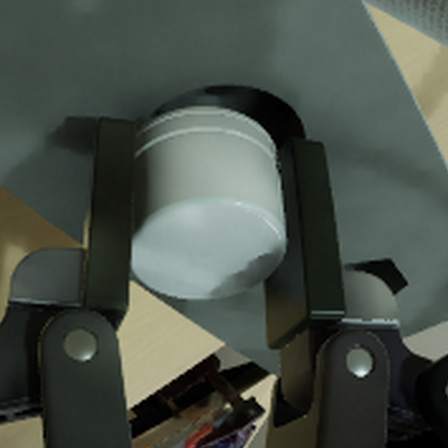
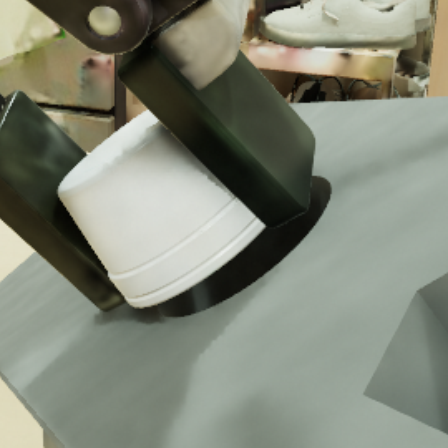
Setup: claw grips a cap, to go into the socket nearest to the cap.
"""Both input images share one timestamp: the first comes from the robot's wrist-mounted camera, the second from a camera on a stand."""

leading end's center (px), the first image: (198, 167)
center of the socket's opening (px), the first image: (220, 151)
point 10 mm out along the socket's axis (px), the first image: (225, 187)
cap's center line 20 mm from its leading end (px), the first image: (206, 242)
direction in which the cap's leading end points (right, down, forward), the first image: [-0.04, -0.64, 0.77]
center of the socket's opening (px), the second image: (241, 244)
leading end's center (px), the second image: (206, 246)
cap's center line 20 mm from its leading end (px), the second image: (136, 153)
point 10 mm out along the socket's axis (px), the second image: (207, 199)
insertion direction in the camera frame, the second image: [0.60, 0.75, 0.27]
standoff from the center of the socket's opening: 0.0034 m
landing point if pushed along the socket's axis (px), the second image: (218, 260)
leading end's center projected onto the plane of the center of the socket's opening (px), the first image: (197, 156)

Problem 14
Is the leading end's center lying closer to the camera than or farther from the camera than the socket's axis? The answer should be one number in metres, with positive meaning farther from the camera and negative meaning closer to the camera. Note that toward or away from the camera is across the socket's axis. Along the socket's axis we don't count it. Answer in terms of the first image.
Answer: 0.0005

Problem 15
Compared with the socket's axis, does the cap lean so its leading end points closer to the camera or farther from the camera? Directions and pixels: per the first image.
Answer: farther

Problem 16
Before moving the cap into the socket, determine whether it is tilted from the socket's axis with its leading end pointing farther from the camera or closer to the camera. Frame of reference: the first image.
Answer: farther

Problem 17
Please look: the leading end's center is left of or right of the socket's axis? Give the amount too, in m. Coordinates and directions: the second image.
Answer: left, 0.0049 m

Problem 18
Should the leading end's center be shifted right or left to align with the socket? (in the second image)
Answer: right

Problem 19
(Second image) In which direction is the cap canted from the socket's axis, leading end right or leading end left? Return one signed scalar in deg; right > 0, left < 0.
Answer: -1
